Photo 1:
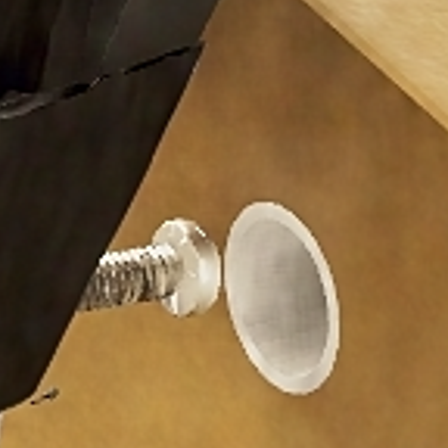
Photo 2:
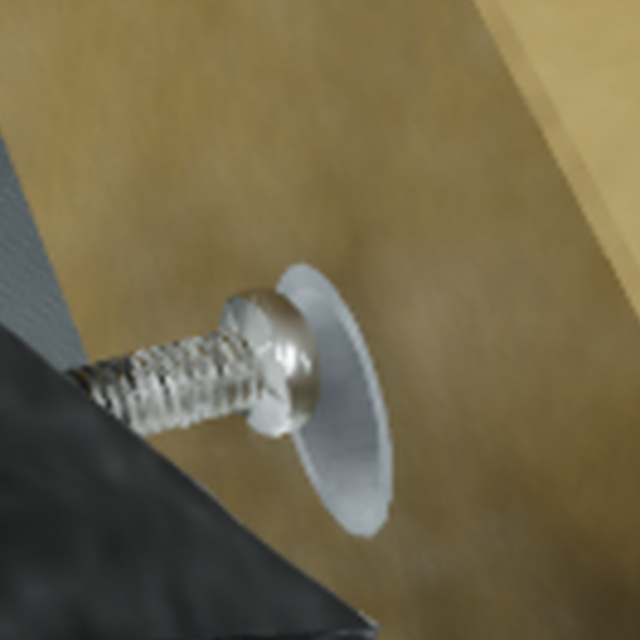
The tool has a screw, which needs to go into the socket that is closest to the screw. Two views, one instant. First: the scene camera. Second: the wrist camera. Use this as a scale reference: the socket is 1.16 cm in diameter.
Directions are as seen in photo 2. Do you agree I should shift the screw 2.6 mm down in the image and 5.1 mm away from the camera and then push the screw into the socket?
Not yet. Tilt the screw's back end 5° away from the camera, pivoting on its leading end. Then make that move, and push it straight in.
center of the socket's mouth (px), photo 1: (280, 298)
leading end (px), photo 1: (206, 264)
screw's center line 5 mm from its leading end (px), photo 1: (146, 274)
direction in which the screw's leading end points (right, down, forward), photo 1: [0.86, -0.14, 0.49]
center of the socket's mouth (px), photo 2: (329, 400)
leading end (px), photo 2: (302, 352)
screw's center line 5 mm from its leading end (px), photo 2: (206, 376)
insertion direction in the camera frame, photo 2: [0.95, -0.24, 0.21]
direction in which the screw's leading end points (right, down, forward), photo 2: [0.92, -0.24, 0.30]
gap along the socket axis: 2.6 mm
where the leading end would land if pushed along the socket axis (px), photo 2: (351, 339)
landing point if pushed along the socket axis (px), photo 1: (235, 257)
